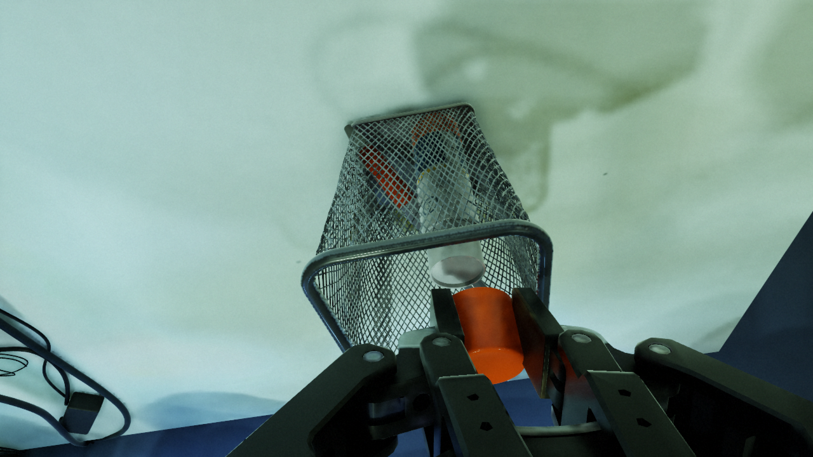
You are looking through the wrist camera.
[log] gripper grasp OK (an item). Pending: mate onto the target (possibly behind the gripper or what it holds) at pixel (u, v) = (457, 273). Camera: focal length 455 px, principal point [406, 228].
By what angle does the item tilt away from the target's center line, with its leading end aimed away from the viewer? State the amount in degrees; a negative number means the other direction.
2

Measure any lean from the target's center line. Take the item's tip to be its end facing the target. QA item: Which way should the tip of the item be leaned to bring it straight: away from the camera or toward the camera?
The tip should be leaned 2° toward the camera.

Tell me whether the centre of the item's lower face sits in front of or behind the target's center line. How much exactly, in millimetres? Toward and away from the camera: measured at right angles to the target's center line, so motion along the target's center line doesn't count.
3.2 mm in front

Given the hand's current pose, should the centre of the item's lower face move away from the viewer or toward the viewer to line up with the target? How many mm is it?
3.2 mm away

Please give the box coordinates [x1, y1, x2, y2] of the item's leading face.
[441, 286, 512, 327]

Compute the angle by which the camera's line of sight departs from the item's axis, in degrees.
56

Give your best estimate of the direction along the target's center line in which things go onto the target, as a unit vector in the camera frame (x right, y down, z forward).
[-0.06, -0.74, 0.67]

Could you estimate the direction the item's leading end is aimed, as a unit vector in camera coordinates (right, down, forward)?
[-0.04, -0.72, 0.70]

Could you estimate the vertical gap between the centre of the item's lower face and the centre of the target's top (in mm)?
19.9

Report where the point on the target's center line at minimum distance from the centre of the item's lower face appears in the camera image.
[464, 314]
